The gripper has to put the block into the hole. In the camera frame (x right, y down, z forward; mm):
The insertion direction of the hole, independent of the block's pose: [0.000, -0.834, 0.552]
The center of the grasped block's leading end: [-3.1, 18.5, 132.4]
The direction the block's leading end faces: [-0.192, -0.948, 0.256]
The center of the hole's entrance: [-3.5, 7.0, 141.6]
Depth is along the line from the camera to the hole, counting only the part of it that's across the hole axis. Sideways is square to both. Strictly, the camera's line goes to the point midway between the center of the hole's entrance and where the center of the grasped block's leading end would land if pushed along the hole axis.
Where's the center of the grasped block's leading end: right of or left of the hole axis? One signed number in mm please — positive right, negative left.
0
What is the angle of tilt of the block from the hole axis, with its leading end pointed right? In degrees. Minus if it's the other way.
-12
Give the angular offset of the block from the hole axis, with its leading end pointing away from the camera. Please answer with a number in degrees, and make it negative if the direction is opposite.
-18
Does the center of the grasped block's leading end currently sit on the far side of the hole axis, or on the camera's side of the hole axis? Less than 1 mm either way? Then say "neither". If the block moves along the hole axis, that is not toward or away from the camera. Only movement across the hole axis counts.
Camera's side
